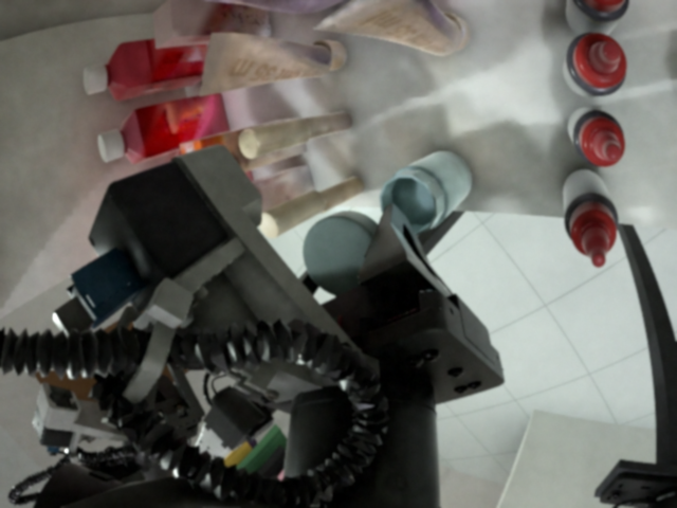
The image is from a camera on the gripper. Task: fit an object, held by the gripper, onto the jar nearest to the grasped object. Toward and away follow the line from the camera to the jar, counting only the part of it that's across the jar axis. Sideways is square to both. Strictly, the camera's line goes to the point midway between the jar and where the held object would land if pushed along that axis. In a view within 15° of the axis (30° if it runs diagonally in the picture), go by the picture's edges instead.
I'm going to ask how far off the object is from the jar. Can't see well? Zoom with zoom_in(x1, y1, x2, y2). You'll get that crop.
zoom_in(270, 120, 480, 330)
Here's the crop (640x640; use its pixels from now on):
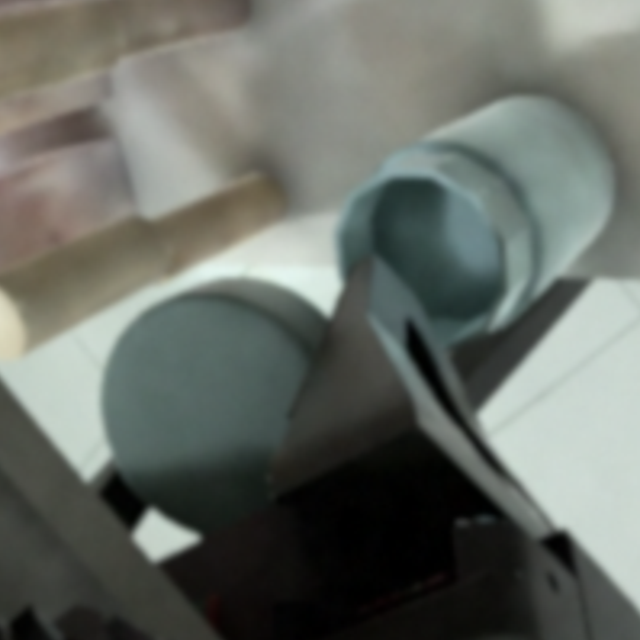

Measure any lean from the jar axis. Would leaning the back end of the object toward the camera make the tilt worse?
Yes

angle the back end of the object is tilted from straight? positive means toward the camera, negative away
+16°

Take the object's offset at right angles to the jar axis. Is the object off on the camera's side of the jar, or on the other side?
the other side

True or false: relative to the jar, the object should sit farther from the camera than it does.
False

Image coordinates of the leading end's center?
x=249, y=395

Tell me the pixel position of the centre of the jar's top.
x=417, y=262

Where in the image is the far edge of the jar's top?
x=354, y=308

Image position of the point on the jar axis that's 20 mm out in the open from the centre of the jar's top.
x=366, y=298

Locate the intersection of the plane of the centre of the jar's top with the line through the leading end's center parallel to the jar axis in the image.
x=347, y=323

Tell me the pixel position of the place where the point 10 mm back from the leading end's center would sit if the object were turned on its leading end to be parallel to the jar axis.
x=215, y=420

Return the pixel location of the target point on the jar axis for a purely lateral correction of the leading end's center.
x=323, y=329
